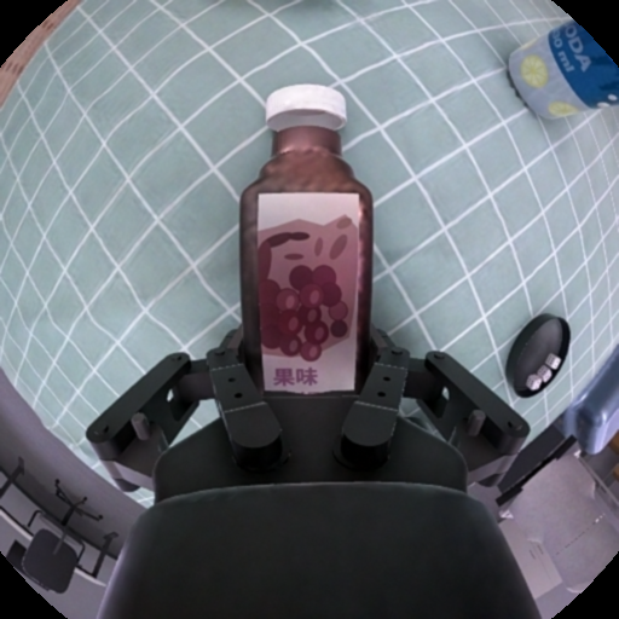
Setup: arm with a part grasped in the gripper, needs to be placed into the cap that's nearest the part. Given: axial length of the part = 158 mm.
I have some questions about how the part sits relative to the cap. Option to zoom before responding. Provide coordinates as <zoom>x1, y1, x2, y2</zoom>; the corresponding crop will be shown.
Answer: <zoom>130, 60, 440, 370</zoom>
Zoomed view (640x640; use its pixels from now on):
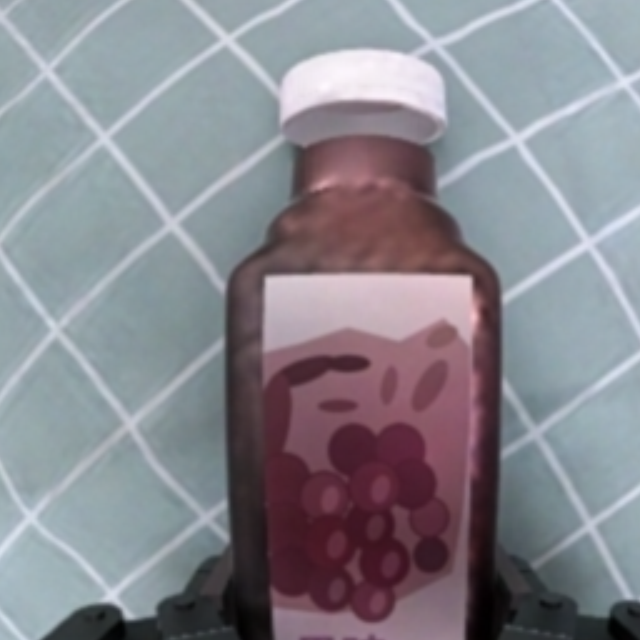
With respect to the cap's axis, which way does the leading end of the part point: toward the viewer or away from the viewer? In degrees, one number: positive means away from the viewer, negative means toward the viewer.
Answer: 9.0
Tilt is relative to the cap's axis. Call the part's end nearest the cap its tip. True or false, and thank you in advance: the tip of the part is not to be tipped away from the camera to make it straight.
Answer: True
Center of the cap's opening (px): x=363, y=129
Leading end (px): x=363, y=166
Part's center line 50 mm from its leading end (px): x=364, y=358
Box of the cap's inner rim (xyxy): [289, 102, 438, 150]
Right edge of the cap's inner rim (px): x=438, y=130
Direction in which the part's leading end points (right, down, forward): [-0.01, -0.98, -0.18]
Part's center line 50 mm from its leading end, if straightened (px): x=366, y=358
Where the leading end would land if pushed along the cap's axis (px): x=363, y=131
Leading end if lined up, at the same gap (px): x=363, y=163
